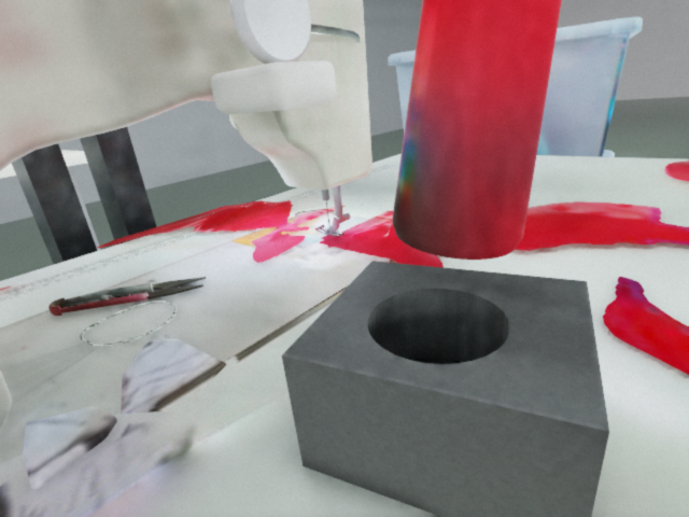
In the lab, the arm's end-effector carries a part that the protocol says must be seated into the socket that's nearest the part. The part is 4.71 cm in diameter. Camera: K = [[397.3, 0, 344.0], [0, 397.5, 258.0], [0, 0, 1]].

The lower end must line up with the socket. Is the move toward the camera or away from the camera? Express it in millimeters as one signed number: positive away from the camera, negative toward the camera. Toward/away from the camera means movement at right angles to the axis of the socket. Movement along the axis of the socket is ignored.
-22.3

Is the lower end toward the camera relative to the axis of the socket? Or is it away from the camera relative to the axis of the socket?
Away

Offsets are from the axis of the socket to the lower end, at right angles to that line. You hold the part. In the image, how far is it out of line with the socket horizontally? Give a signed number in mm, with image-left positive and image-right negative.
-6.5 mm

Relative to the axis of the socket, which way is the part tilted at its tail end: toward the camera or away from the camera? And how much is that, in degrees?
Toward, 0.9°

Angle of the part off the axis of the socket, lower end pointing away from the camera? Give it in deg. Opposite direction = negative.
+0.9

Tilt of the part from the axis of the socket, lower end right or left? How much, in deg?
Left, 7.2°

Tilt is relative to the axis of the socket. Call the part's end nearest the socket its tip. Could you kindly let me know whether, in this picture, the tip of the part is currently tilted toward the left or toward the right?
The tip is tilted toward the left.
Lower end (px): (454, 234)
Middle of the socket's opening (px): (436, 320)
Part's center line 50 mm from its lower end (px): (475, 91)
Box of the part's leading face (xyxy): [394, 214, 518, 260]
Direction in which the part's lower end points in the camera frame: [-0.02, 0.90, 0.43]
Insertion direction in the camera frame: [0.10, 0.92, 0.38]
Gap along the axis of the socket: 24.2 mm
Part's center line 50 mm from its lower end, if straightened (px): (455, 91)
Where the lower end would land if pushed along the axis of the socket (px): (453, 291)
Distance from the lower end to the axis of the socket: 23.2 mm
